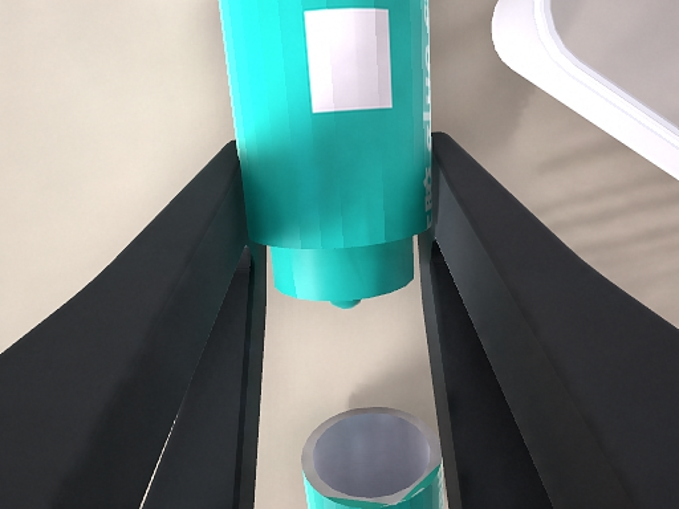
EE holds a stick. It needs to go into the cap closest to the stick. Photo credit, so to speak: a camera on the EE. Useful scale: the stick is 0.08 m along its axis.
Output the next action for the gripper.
Swing the stick's back end 3° toward the viewer, pivoting on its leading end. Move the stick 1.7 mm to the right and 7.3 mm away from the viewer. Then guide it straight in.
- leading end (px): (346, 307)
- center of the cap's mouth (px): (370, 450)
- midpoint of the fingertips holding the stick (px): (338, 168)
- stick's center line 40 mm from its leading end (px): (324, 1)
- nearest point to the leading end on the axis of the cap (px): (355, 287)
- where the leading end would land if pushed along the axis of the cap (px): (363, 482)
